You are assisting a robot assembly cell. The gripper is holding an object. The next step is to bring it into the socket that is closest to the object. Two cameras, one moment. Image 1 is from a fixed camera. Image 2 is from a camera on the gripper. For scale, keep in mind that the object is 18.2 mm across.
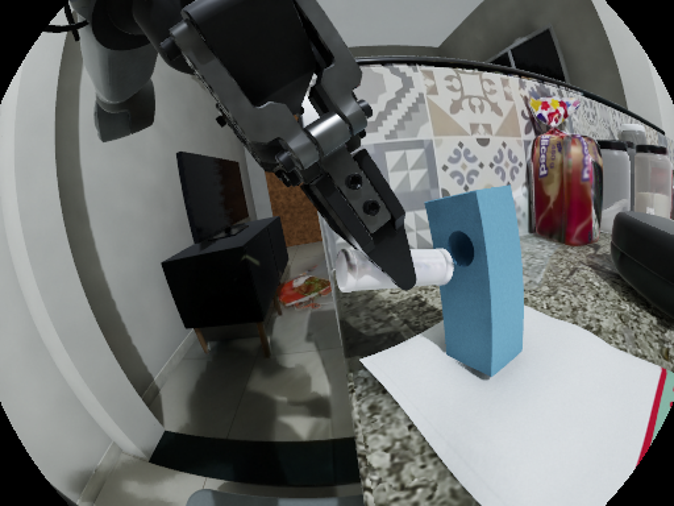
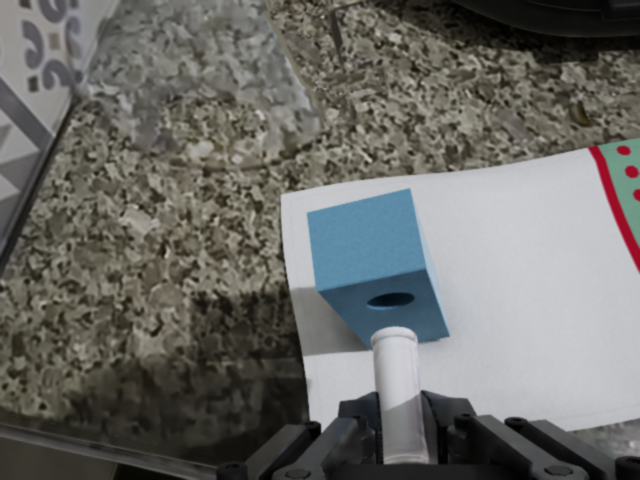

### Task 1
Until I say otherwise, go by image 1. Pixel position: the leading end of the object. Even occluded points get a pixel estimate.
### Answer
(442, 266)
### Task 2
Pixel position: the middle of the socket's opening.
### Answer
(460, 249)
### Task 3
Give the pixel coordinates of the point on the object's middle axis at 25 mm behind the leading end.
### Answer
(400, 268)
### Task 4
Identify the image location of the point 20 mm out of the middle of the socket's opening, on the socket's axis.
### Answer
(432, 259)
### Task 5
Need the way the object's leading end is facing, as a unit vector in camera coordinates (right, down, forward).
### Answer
[0.96, -0.01, 0.28]
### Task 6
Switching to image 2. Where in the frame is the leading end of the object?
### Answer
(393, 337)
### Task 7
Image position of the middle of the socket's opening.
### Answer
(390, 301)
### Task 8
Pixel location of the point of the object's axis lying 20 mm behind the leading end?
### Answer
(397, 384)
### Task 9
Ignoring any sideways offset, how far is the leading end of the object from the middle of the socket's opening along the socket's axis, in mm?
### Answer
13.0 mm
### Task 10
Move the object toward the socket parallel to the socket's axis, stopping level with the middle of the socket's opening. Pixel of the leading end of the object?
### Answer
(388, 306)
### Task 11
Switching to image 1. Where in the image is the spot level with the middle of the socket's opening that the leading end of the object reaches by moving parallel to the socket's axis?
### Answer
(459, 260)
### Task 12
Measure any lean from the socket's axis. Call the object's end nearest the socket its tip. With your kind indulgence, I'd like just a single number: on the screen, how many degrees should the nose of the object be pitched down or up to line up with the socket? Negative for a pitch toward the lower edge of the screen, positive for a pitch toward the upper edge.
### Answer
+14°
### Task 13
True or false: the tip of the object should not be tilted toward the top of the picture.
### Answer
False
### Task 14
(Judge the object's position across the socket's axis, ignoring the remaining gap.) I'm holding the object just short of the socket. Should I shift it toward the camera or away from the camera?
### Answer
I should shift it toward the camera.
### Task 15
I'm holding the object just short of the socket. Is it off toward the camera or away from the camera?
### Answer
It's off away from the camera.
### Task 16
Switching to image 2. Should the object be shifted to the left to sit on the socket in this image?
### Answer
No
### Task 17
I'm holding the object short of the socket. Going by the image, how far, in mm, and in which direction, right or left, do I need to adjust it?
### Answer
1.2 mm, right
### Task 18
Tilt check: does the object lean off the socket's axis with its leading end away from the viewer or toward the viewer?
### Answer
away
